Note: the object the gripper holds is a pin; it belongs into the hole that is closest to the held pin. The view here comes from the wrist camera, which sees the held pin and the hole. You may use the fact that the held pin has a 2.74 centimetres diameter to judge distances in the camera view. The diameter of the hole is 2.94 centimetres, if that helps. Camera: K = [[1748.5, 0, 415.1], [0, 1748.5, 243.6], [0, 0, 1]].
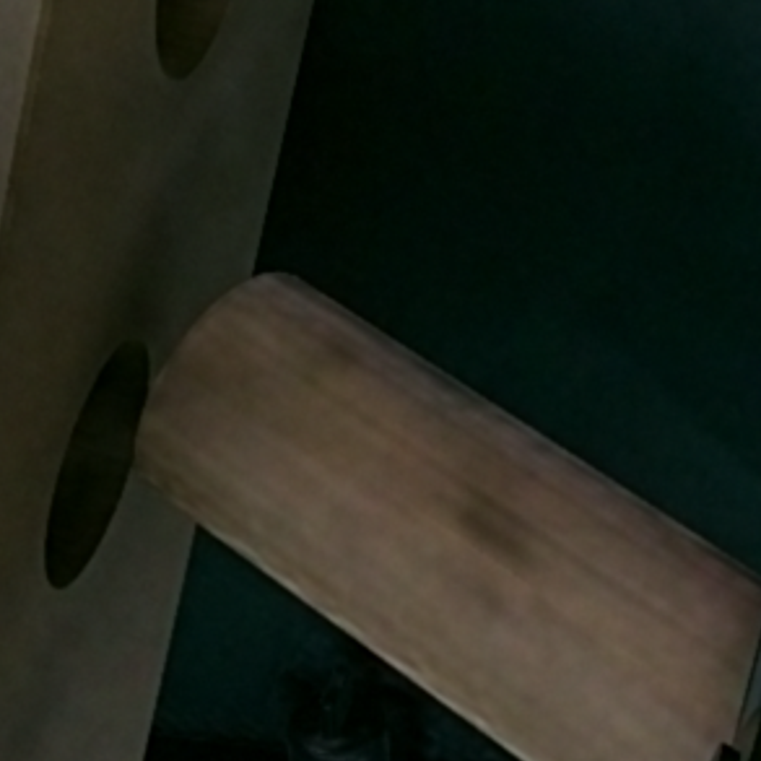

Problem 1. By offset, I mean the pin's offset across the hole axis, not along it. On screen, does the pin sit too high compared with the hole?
Yes
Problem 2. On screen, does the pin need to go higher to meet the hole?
No
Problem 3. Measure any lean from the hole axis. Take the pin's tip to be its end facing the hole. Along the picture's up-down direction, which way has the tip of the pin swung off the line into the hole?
Upward
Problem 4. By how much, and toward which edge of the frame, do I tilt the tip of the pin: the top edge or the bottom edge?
17° toward the bottom edge
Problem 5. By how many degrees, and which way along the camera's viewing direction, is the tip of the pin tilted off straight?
13° away from the camera
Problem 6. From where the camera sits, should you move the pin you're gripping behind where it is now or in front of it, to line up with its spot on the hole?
Behind
